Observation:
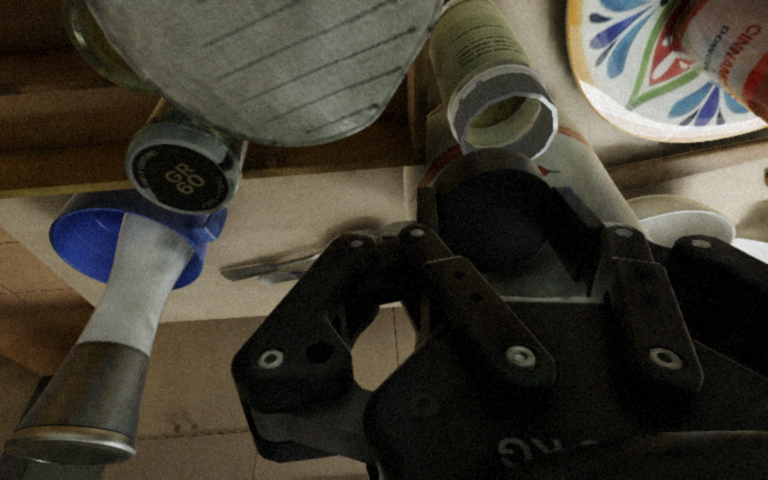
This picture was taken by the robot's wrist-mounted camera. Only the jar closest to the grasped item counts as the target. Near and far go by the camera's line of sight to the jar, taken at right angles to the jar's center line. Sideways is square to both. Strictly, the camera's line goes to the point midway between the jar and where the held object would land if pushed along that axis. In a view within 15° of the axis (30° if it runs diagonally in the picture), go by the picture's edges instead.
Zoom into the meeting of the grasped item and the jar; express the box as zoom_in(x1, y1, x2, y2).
zoom_in(320, 10, 600, 290)
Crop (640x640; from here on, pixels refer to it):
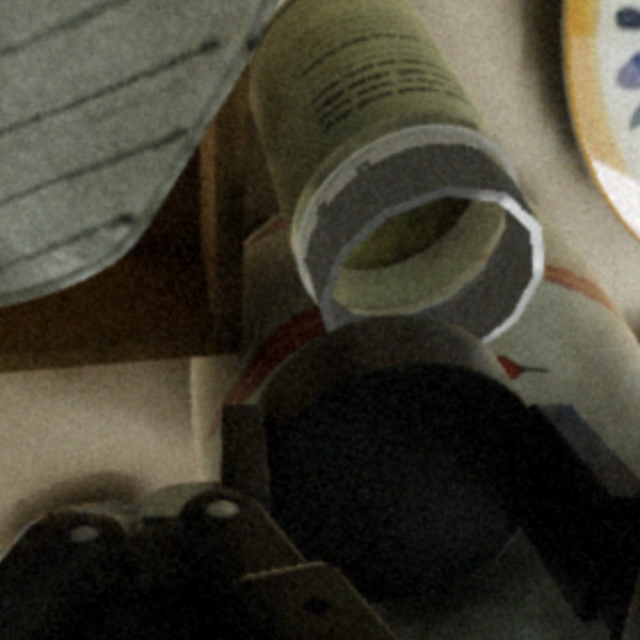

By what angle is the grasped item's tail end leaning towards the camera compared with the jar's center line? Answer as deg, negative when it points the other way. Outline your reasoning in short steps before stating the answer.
If it were straight, the grasped item would be seen about 47° from end-on
It's seen about 32° from end-on
Its tail end leans 47 - 32 = 15° towards the camera, so its leading end points away from the camera
=> 15

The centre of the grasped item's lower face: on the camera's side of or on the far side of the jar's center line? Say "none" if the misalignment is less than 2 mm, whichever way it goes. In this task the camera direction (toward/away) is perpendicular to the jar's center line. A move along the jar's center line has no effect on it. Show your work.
Leading end at x=376, y=438, jar at x=432, y=290
Gap along the axis ≈ 27.1 mm
Pushed straight on, it lands at x=347, y=348
Its miss has a component of 20.9 px away from the camera
Scale that way ≈ 3.75 px/mm
Offset = 20.9 / 3.75 = 5.6 mm
=> Far side

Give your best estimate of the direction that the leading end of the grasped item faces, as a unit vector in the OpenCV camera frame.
[0.01, -0.57, 0.82]

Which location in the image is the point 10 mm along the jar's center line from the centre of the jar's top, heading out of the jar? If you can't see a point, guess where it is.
x=445, y=321

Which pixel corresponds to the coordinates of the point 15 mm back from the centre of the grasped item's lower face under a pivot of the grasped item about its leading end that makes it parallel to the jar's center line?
x=395, y=497
